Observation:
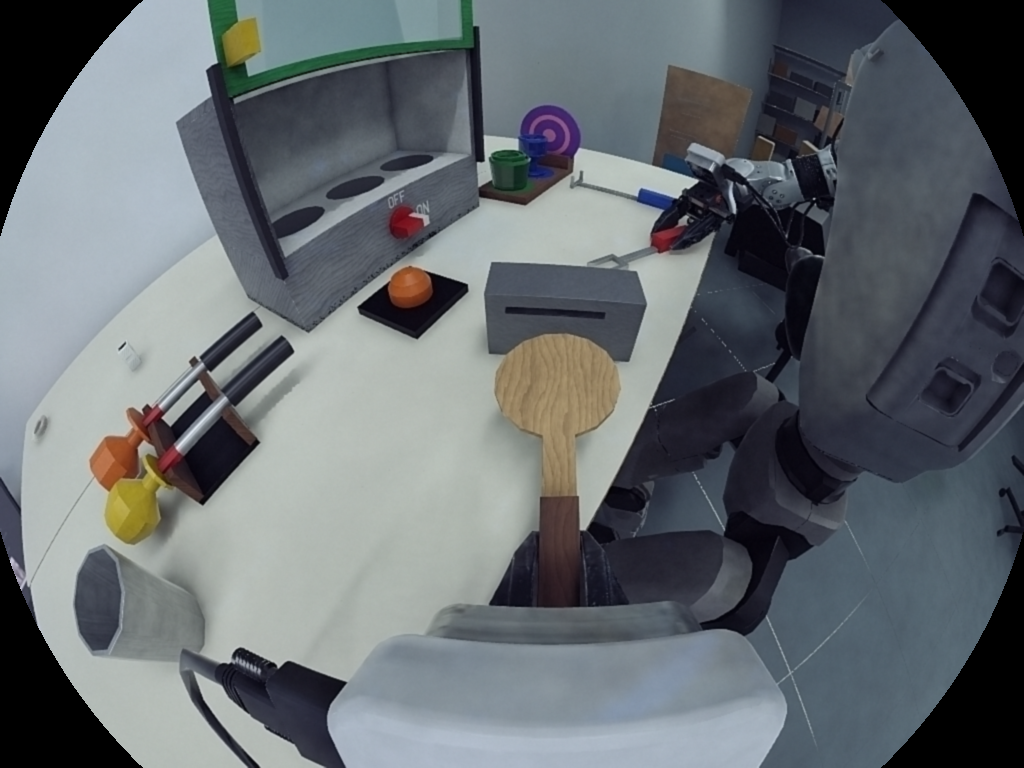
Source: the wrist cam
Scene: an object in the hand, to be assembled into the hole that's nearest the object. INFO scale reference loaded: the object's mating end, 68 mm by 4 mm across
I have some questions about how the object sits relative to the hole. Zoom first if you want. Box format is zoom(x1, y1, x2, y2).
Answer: zoom(310, 190, 780, 660)
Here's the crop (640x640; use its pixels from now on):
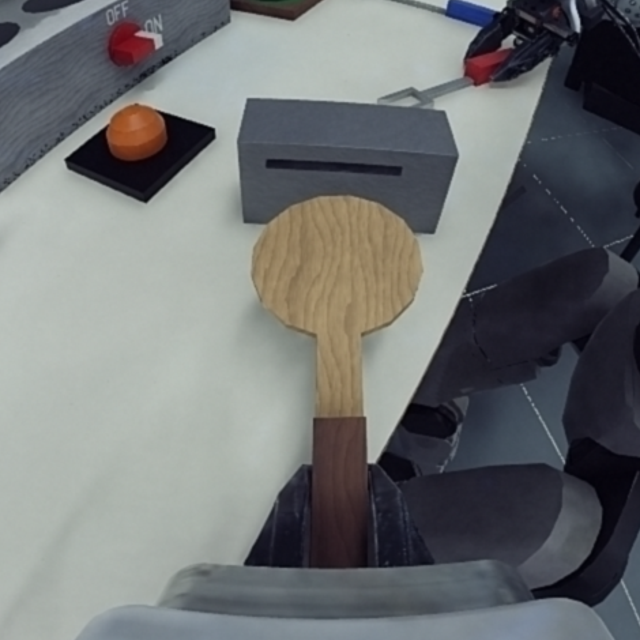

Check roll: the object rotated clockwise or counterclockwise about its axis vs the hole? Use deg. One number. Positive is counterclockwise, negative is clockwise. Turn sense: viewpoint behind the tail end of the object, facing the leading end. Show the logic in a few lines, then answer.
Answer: Across its leading end, its midline runs from (311, 199) to (357, 197)
Matched to the hole, that would run from (311, 197) to (357, 199)
So it's rolled about 6° counterclockwise
Answer: 6

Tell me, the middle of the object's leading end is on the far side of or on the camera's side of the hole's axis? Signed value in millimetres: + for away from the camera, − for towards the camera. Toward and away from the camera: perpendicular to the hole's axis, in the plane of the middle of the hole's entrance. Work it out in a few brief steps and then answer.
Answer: Leading end at (334, 198), hole at (333, 166)
Gap along the axis ≈ 36.2 mm
Pushed straight in, it lands at (334, 148)
Its miss has a component of 18.2 px towards the camera
Scale that way ≈ 1.55 px/mm
Offset = 18.2 / 1.55 = 11.7 mm
Answer: -11.7

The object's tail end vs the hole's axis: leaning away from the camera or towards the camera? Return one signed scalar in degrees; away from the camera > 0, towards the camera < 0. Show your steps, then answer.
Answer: Leading end at (334, 198)
50 mm back along its center line: (337, 295)
If it were straight, that would be at (334, 290)
The difference has a component of 5.3 px away from the camera
At about 1.55 px/mm, that's 5.3 / 1.55 = 3.4 mm
Its tail end leans asin(3.4 / 50) = 4° that way, so its leading end points towards the camera
Answer: 4

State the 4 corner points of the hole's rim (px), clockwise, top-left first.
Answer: (264, 158), (402, 166), (400, 176), (265, 168)

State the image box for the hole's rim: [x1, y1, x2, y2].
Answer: [264, 158, 402, 176]

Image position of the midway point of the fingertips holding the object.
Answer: (339, 470)
